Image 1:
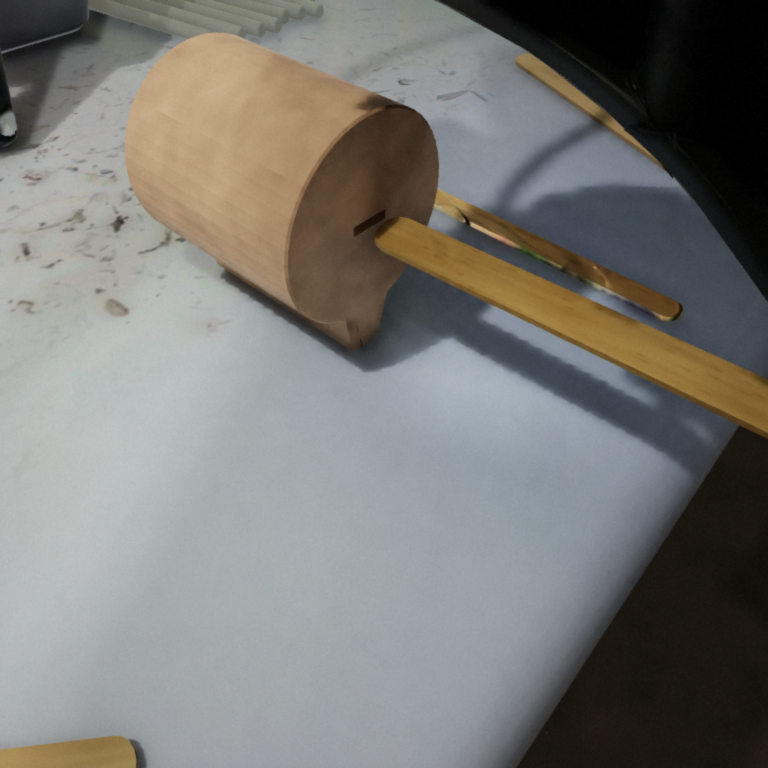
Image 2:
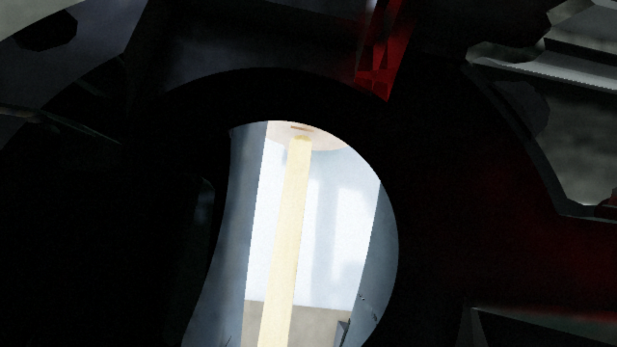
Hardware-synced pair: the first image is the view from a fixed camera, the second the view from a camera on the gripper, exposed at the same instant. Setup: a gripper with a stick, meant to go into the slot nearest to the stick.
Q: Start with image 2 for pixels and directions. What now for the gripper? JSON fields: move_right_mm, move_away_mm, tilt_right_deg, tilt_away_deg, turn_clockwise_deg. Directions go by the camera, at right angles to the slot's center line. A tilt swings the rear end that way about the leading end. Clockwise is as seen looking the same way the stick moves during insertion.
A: {"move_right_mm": -0.4, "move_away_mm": -0.2, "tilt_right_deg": -1, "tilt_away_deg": 2, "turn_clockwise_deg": 15}
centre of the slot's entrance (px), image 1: (369, 222)
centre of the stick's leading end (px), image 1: (380, 227)
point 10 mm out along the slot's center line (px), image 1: (400, 239)
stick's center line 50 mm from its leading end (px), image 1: (559, 311)
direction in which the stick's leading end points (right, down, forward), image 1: [-0.77, -0.46, 0.45]
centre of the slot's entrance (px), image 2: (302, 129)
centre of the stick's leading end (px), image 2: (302, 135)
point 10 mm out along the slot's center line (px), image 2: (299, 148)
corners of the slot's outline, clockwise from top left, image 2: (290, 125), (314, 130), (314, 132), (290, 127)
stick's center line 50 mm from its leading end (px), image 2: (286, 244)
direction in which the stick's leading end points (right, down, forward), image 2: [0.12, -0.95, 0.27]
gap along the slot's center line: 3 mm
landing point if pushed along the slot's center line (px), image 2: (303, 129)
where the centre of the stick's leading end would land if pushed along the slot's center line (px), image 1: (370, 222)
